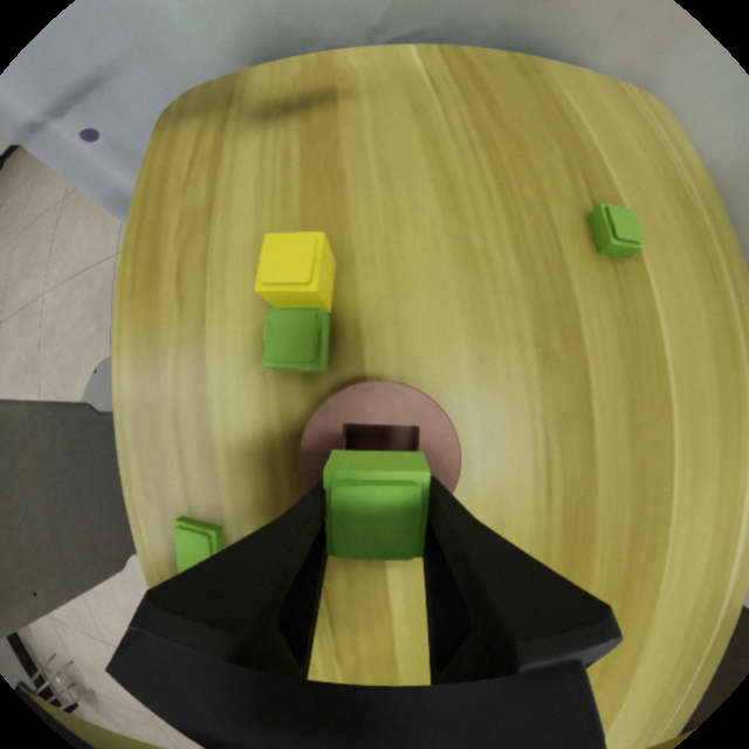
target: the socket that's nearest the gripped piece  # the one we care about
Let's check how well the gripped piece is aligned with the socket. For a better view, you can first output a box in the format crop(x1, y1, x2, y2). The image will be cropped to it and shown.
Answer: crop(330, 360, 530, 560)
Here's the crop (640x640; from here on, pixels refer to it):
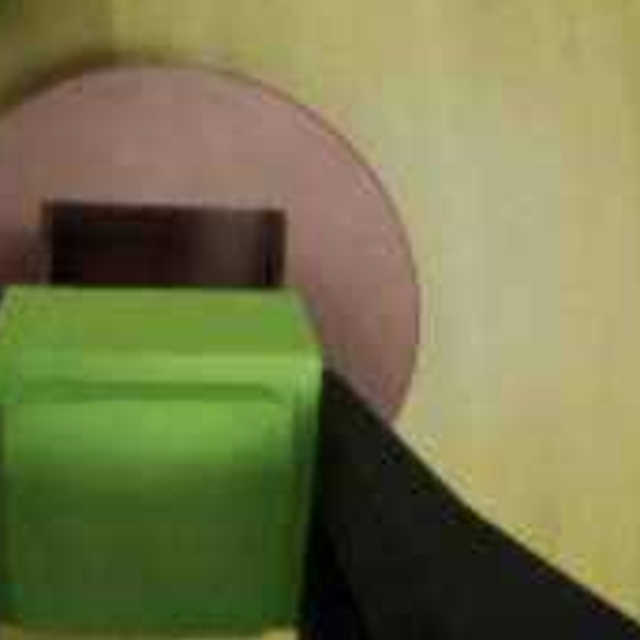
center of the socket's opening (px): x=158, y=327
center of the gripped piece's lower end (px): x=150, y=420
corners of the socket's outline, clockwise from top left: x=40, y=200, x=286, y=209, x=274, y=447, x=33, y=437
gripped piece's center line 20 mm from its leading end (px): x=146, y=509
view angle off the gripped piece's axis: 26°
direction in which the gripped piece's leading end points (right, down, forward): [0.03, -0.09, 1.00]
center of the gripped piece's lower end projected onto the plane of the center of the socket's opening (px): x=156, y=367

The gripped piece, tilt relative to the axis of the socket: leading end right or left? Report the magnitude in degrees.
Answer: left, 1°

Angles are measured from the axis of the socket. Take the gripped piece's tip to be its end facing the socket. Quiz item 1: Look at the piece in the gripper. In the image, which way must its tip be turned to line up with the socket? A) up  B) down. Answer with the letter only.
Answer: B

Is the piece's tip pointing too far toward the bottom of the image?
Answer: No

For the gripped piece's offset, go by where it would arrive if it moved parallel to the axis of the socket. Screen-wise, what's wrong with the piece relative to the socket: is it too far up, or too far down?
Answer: It's too far down on the screen.

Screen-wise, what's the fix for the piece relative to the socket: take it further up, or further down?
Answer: Take it further up on the screen.
